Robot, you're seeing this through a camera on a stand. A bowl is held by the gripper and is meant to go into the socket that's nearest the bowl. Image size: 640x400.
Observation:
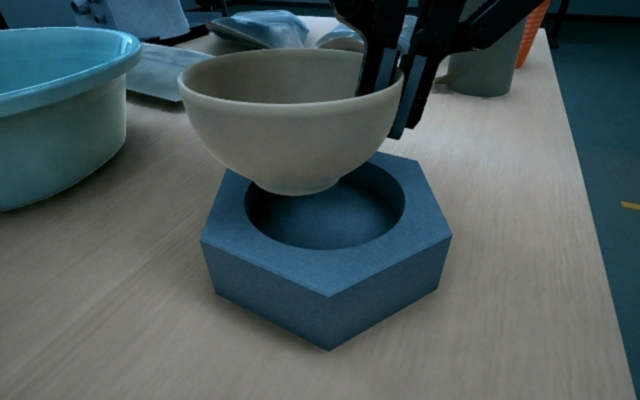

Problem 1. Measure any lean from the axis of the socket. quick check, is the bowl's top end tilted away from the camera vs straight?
yes
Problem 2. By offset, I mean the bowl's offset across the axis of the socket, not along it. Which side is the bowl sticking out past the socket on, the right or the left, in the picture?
left
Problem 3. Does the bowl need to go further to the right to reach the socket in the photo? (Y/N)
Y
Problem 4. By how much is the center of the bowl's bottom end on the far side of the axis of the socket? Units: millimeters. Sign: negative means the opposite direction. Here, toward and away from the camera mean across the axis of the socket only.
+14.4
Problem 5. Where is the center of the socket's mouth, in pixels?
(324, 193)
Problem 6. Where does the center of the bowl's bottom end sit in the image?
(296, 171)
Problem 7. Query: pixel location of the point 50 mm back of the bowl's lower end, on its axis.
(292, 75)
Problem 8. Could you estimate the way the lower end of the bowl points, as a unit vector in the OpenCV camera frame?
[0.00, 0.83, 0.56]
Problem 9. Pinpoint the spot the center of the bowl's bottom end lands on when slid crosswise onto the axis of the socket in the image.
(324, 185)
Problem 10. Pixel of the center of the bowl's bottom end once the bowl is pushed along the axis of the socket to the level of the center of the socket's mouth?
(297, 179)
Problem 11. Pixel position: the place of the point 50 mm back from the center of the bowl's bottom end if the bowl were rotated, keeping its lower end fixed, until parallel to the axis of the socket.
(290, 77)
